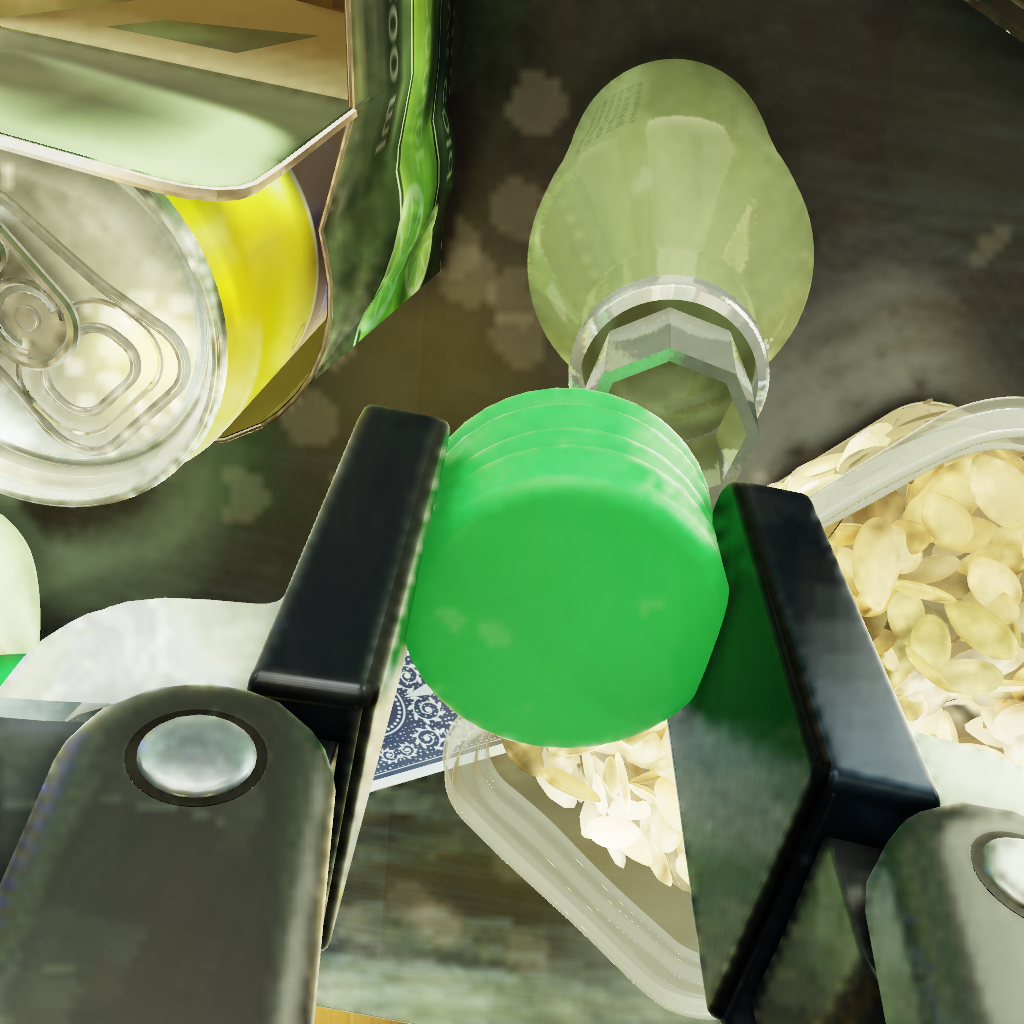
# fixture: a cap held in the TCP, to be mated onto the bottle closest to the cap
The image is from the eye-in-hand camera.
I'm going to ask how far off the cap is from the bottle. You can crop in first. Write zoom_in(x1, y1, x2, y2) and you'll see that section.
zoom_in(410, 160, 970, 720)
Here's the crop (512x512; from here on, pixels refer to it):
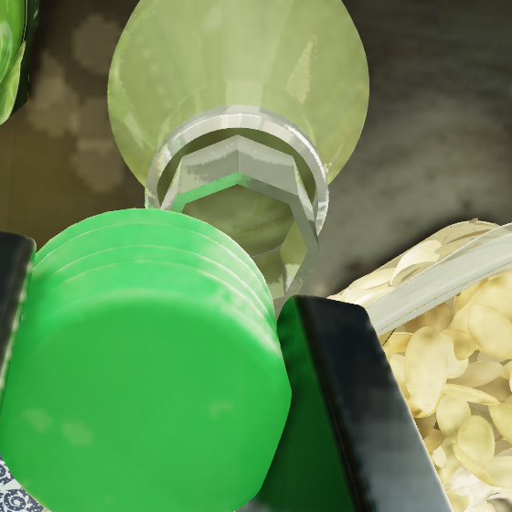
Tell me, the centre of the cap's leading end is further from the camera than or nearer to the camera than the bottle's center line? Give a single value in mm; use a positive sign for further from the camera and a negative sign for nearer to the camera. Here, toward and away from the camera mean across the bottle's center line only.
-4
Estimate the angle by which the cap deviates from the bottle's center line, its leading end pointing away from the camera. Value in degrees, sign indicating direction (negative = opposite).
0
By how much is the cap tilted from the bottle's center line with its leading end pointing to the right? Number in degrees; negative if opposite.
-5
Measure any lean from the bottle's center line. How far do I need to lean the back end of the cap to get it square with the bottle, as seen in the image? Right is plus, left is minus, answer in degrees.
-5°
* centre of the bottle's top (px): (235, 250)
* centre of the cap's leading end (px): (141, 322)
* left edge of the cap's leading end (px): (12, 316)
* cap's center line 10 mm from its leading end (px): (140, 376)
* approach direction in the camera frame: [0.13, -0.48, 0.87]
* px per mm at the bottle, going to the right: 8.0
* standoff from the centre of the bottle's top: 28 mm
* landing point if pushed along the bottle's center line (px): (160, 214)
